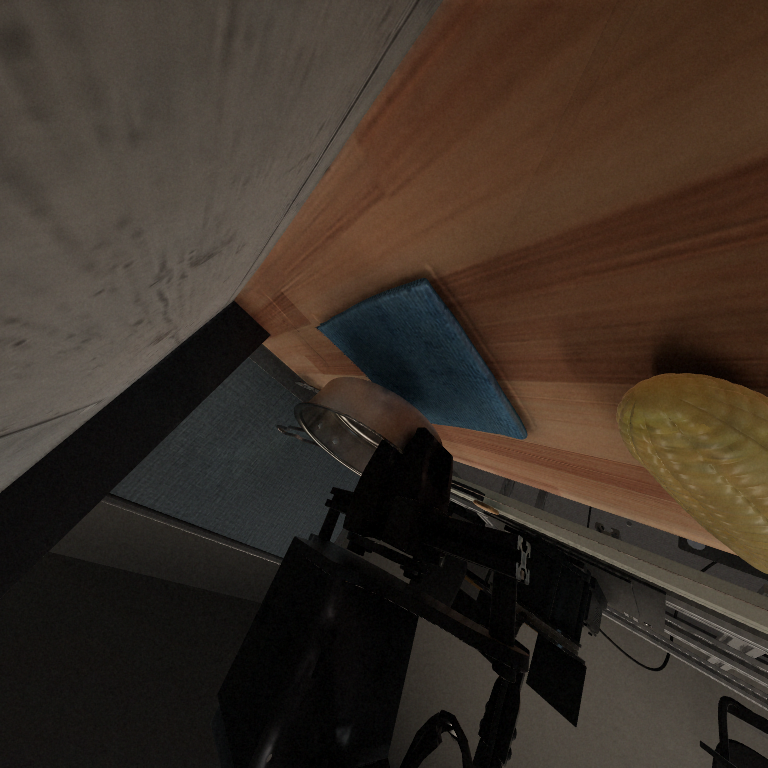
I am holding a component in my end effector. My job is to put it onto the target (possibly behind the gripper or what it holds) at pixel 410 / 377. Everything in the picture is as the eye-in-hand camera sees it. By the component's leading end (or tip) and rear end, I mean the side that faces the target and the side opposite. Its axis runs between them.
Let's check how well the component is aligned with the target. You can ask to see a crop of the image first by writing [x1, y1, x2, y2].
[250, 140, 620, 510]
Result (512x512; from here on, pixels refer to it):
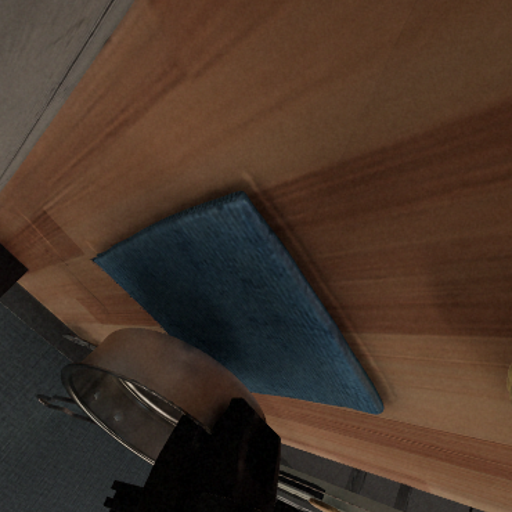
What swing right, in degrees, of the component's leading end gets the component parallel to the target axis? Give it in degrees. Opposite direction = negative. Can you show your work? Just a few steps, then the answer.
Leading end at [183, 389]
20 mm back along its center line: [161, 422]
If it were straight, that would be at [160, 424]
The difference has a component of 0.2 px right
At about 2.14 px/mm, that's 0.2 / 2.14 = 0.1 mm
Its rear end leans asin(0.1 / 20) = 0° that way
Answer: 0
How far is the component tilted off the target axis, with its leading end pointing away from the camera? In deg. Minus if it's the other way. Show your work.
If it were straight, the component would be seen about 75° from end-on
It's seen about 66° from end-on
Its rear end leans 75 - 66 = 9° toward the camera, so its leading end points away from the camera
Answer: 9
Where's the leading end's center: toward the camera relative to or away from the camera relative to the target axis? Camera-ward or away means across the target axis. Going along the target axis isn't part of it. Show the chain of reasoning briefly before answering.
Leading end at [183, 389], target at [221, 328]
Gap along the axis ≈ 28.5 mm
Pushed straight on, it lands at [211, 345]
Its miss has a component of 19.4 px away from the camera
Scale that way ≈ 0.87 px/mm
Offset = 19.4 / 0.87 = 22.3 mm
Answer: away
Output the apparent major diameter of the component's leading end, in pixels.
179 px
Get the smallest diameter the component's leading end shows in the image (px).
75 px
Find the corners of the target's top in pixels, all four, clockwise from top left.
[90, 259], [232, 181], [386, 416], [217, 387]
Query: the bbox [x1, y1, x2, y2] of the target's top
[90, 181, 386, 416]
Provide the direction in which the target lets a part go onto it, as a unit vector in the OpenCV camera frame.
[0.52, -0.76, 0.39]
